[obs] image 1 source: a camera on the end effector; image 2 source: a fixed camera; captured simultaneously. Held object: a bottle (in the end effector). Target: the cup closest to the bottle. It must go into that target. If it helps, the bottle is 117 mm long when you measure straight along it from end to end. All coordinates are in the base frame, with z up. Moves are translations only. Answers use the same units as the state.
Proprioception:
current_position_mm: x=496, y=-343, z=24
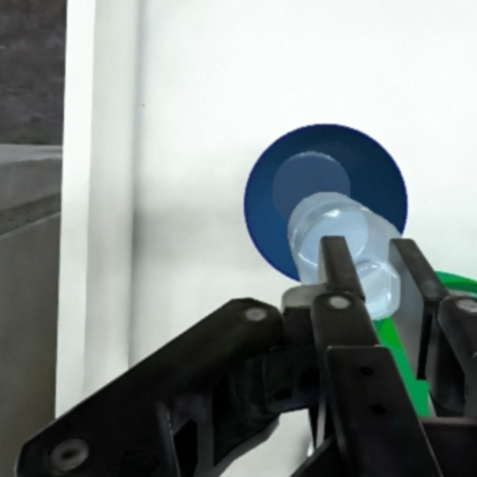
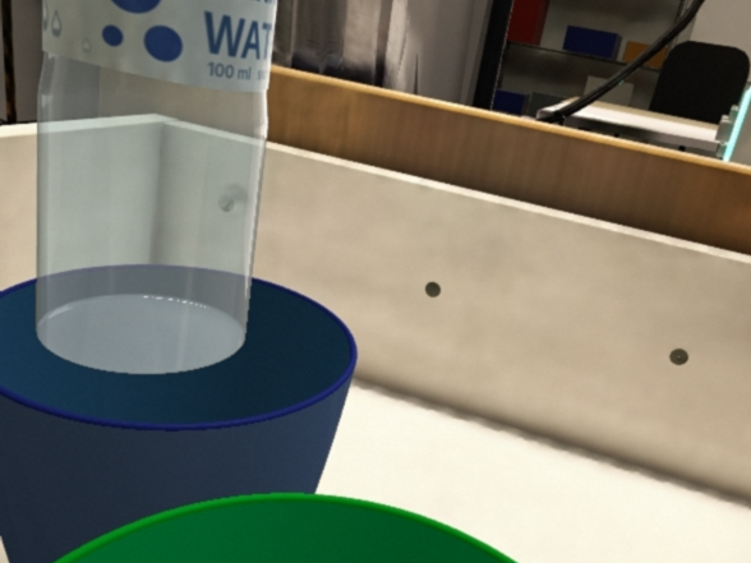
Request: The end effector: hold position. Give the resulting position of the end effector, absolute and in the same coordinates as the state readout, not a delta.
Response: x=496, y=-343, z=24
